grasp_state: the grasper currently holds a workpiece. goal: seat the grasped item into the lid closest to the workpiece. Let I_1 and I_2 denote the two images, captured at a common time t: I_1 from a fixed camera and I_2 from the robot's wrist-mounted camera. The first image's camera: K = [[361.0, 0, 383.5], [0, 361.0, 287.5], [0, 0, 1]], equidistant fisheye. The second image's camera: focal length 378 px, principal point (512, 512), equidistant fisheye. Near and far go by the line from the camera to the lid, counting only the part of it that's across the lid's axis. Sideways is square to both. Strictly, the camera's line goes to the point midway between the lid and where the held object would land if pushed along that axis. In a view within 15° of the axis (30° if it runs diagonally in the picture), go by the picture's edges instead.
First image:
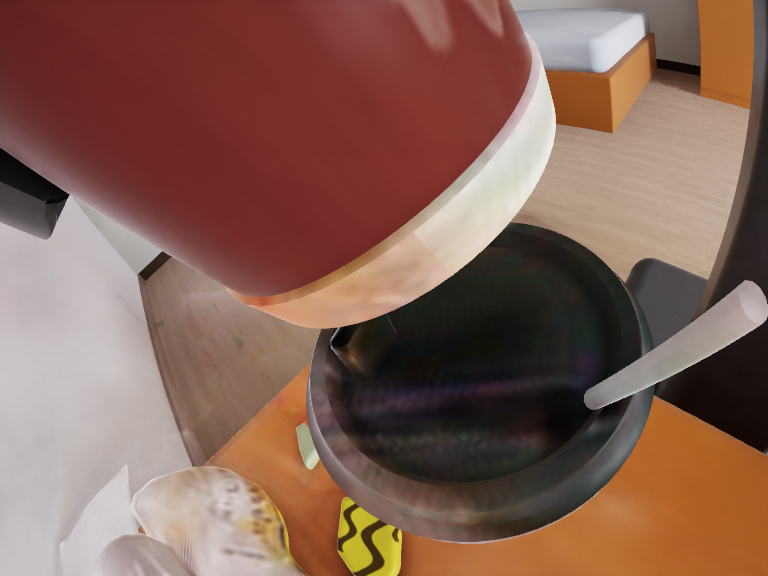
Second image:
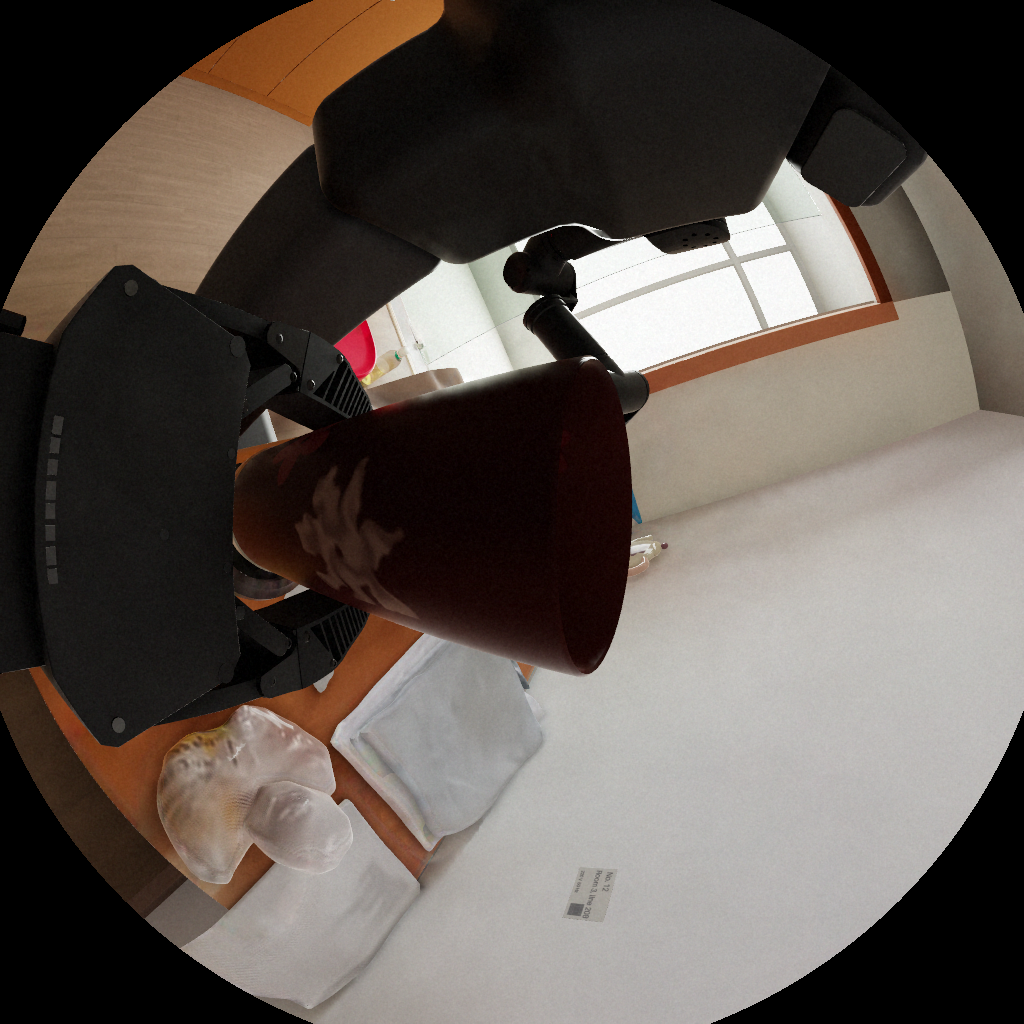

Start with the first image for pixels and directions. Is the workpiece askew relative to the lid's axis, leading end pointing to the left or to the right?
Right
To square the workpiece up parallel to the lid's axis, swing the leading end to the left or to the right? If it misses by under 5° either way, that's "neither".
Left
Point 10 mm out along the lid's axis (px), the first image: (456, 302)
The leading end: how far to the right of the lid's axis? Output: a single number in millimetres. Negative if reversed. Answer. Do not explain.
-4.3
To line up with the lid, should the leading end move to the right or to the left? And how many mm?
Right, 4.3 mm
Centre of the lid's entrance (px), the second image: (264, 525)
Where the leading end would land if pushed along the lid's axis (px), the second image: (249, 527)
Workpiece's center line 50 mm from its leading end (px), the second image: (326, 510)
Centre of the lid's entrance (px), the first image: (465, 330)
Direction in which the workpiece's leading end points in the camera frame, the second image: [-0.89, -0.02, 0.45]
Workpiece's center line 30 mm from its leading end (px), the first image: (267, 45)
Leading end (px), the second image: (276, 509)
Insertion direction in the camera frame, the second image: [-0.86, 0.28, 0.43]
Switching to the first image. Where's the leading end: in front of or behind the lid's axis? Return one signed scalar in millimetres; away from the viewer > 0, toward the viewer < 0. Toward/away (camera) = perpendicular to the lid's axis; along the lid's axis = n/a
10.4
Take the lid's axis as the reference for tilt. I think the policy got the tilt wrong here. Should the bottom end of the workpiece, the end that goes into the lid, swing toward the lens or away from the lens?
toward
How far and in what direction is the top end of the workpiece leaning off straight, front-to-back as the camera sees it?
5° toward the camera
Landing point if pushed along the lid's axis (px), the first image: (437, 304)
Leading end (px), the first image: (383, 168)
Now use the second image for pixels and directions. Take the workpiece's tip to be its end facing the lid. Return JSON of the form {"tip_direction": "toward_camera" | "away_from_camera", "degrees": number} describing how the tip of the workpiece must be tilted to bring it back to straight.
{"tip_direction": "toward_camera", "degrees": 8}
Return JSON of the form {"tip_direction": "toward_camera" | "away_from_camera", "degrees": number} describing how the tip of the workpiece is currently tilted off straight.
{"tip_direction": "away_from_camera", "degrees": 8}
